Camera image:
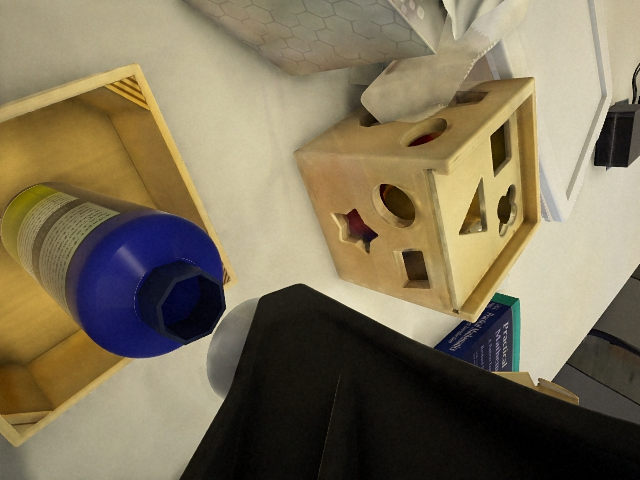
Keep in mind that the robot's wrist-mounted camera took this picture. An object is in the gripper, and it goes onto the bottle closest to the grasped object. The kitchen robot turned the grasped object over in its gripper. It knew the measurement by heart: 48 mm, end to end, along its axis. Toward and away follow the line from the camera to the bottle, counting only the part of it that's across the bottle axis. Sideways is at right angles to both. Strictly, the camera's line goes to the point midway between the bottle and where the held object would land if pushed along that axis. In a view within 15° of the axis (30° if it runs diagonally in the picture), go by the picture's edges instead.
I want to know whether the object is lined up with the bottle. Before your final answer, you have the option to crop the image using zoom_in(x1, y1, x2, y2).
zoom_in(120, 190, 360, 430)
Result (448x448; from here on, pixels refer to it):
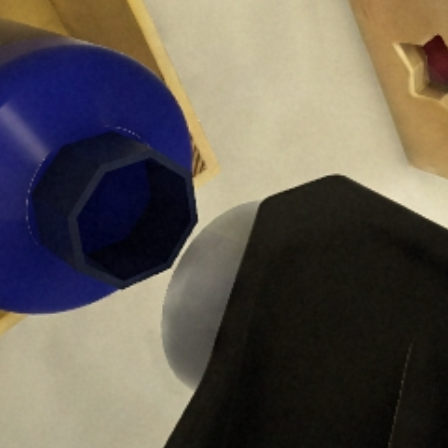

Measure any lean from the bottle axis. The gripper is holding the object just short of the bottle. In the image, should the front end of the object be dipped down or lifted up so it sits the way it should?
up

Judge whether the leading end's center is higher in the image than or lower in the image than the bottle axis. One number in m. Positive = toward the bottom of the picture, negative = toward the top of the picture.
0.0017

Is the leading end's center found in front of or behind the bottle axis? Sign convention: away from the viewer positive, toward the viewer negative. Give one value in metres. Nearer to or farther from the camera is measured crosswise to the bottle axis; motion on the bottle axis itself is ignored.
0.0061

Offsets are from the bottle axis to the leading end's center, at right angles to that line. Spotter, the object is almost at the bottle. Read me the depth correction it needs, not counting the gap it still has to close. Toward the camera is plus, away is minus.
+6.1 mm

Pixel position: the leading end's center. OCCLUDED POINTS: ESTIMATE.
[246, 297]

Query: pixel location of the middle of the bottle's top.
[137, 219]

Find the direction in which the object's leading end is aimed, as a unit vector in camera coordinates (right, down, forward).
[-0.72, -0.11, 0.68]

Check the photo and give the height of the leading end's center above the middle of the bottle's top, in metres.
0.0253

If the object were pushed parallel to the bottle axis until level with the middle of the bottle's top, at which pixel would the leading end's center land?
[157, 244]

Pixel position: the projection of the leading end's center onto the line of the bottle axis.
[226, 270]
